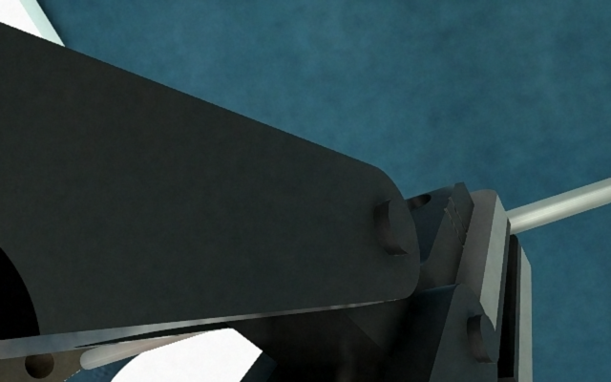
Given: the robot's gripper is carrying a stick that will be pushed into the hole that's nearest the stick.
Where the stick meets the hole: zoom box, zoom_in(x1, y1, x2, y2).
zoom_in(0, 192, 190, 382)
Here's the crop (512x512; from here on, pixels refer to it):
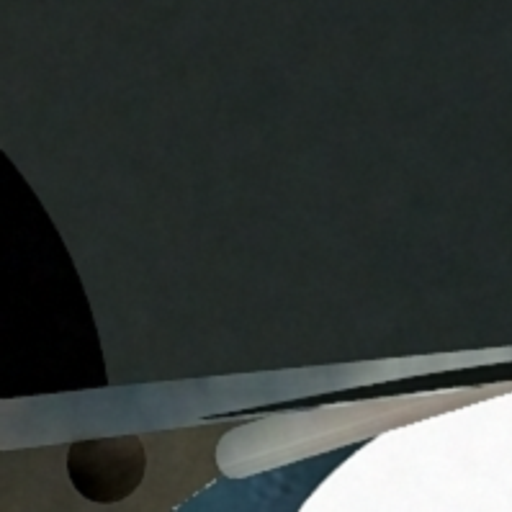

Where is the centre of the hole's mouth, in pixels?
(107,461)

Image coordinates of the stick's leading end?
(234,454)

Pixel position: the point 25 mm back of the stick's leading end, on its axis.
(375,408)

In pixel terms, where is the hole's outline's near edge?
(70,480)

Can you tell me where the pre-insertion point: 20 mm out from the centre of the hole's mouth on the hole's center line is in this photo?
(220,401)

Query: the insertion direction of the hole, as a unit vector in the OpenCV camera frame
[-0.83, 0.47, 0.29]

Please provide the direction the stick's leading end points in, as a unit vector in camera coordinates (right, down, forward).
[-0.84, 0.37, 0.41]

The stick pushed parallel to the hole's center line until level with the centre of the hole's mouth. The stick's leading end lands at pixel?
(156,494)

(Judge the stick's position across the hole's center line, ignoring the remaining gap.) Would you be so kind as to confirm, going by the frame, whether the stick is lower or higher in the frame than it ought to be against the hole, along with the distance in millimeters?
Lower, 6.3 mm

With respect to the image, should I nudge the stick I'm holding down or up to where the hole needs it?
up

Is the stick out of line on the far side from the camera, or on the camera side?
On the far side from the camera, 4.0 mm.

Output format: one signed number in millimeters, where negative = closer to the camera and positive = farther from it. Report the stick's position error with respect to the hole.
4.0

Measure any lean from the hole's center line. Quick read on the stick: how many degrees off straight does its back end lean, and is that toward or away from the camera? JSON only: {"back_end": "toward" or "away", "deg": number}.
{"back_end": "toward", "deg": 7}

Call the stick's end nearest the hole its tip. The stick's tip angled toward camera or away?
away

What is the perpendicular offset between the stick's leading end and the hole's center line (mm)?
7.5 mm
